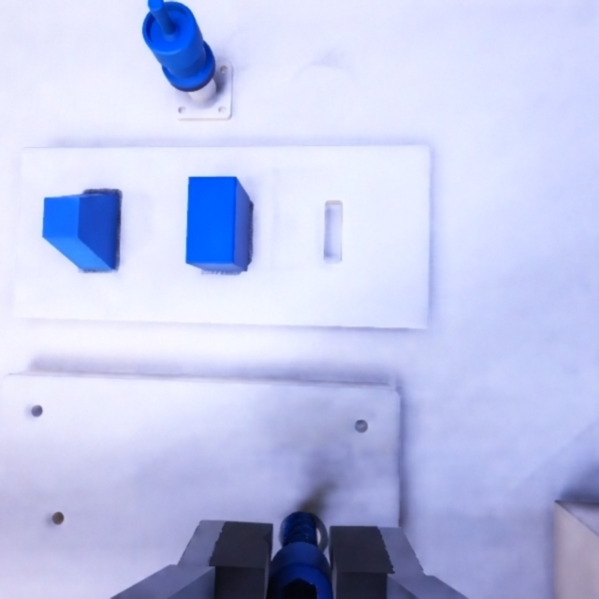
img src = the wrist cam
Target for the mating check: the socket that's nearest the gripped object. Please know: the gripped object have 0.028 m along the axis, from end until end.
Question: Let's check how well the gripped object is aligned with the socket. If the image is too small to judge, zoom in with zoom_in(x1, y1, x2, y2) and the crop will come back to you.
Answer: zoom_in(170, 419, 350, 599)
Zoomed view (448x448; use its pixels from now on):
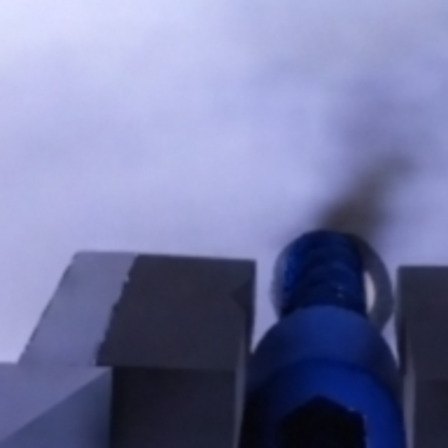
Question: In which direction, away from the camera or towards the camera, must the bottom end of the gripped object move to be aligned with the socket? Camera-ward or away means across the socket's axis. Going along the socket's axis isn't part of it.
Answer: away
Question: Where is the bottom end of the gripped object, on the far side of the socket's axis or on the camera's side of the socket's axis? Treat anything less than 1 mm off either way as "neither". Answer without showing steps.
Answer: camera's side
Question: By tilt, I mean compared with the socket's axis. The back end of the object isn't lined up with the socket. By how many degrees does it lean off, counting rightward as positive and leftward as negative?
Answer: +3.0°
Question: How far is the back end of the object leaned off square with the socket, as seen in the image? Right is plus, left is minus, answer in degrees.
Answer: 3.0°
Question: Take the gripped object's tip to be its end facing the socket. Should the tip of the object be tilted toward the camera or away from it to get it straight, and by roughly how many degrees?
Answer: Toward the camera, 5.3°
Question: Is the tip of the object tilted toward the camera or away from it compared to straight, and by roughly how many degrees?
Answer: Away from the camera, 5.3°
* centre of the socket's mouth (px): x=332, y=293
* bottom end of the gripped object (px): x=324, y=270
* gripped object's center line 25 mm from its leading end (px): x=322, y=424
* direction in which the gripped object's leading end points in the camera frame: [0.01, 0.13, 0.99]
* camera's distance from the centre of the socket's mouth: 11.7 cm
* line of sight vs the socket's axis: 29.7°
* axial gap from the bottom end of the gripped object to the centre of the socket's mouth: 3.0 mm
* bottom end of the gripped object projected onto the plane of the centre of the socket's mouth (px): x=326, y=254
